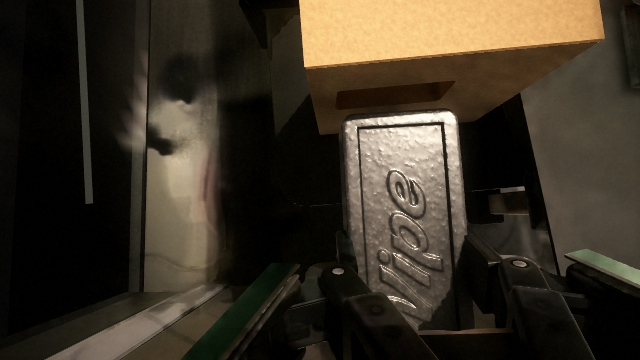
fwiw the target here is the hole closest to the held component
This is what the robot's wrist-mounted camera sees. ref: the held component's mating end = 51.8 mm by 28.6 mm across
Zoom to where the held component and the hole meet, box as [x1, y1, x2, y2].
[210, 0, 570, 360]
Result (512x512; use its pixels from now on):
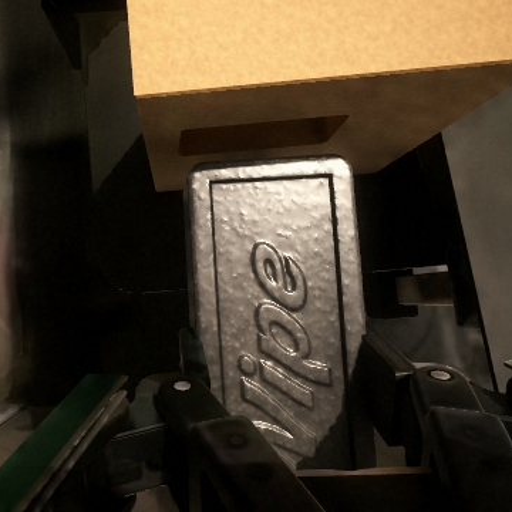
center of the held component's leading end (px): [259, 165]
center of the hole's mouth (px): [257, 137]
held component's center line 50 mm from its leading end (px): [270, 317]
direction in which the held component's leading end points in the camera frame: [-0.05, -0.99, 0.10]
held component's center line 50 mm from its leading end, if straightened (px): [274, 316]
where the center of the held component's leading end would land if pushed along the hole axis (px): [257, 139]
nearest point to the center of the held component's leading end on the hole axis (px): [260, 163]
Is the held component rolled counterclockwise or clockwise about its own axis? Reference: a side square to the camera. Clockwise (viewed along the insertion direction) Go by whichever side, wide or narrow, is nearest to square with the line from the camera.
clockwise
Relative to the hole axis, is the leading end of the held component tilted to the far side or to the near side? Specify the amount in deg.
far side, 1.1 degrees
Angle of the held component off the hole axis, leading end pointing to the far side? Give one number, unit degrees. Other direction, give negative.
1.1
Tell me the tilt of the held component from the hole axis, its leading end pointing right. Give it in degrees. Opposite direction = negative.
1.5
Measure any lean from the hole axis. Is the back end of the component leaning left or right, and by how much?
Left, 1.5°
